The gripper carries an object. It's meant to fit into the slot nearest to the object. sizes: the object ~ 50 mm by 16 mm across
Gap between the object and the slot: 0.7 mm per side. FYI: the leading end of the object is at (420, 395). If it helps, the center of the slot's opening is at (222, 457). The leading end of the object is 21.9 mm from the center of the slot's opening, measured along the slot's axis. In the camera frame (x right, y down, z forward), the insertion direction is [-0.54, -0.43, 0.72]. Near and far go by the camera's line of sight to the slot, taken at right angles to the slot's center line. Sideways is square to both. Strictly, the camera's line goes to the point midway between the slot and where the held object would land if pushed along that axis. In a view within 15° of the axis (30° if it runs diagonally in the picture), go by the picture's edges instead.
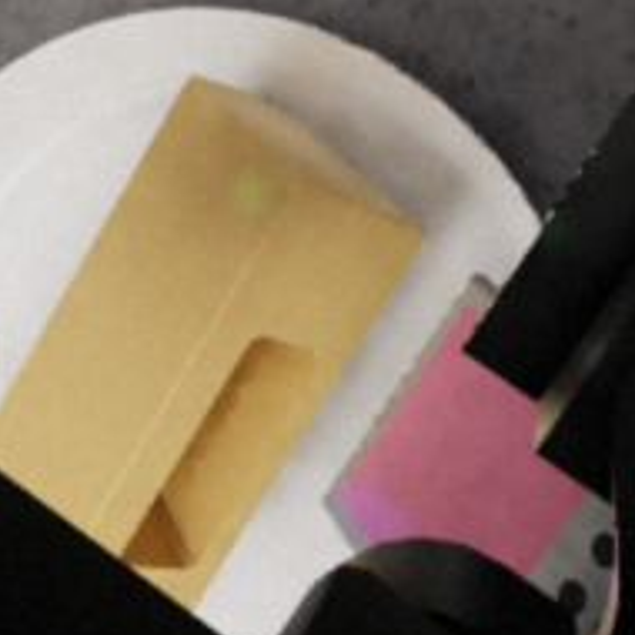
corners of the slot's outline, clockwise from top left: (255, 333), (326, 353), (192, 570), (114, 565)
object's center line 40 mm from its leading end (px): (566, 558)
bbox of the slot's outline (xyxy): [114, 333, 326, 570]
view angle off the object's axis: 52°
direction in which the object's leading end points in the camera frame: [-0.53, -0.45, 0.72]
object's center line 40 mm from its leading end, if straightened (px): (568, 554)
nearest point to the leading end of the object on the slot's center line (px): (271, 537)
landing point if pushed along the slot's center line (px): (359, 329)
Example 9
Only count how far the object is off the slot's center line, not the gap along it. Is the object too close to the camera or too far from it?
Too close
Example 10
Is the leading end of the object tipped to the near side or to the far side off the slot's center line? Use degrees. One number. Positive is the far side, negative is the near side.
-1
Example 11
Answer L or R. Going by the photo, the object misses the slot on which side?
R
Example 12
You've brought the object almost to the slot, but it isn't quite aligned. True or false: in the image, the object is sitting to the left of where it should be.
False
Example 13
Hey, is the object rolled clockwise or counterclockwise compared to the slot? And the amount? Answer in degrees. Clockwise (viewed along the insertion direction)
clockwise, 1°
